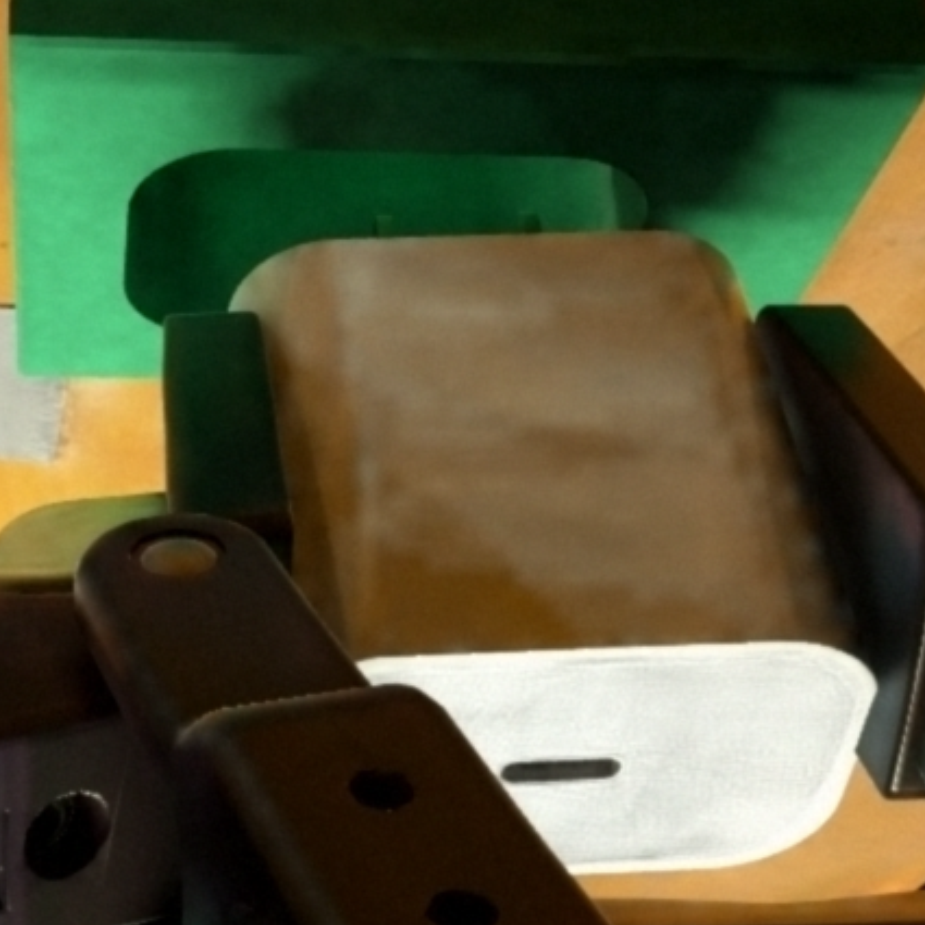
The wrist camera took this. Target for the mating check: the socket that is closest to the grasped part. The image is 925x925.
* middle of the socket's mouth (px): (378, 253)
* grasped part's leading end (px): (451, 231)
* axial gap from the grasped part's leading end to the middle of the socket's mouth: 1.7 mm
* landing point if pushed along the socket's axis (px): (450, 214)
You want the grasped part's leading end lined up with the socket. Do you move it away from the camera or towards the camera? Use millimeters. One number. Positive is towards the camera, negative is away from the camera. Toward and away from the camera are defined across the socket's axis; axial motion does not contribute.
-5.4
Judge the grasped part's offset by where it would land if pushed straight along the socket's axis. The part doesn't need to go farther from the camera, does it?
Yes, it does.
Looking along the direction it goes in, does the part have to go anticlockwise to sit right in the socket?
No
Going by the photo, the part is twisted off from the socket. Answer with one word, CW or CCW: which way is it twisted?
CCW
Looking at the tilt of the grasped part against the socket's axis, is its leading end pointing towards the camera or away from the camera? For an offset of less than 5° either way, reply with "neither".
away
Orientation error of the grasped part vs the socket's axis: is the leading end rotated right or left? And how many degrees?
left, 4.2°
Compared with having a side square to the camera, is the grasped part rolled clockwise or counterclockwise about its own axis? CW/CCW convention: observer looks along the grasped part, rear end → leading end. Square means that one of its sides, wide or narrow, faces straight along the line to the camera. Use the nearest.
clockwise
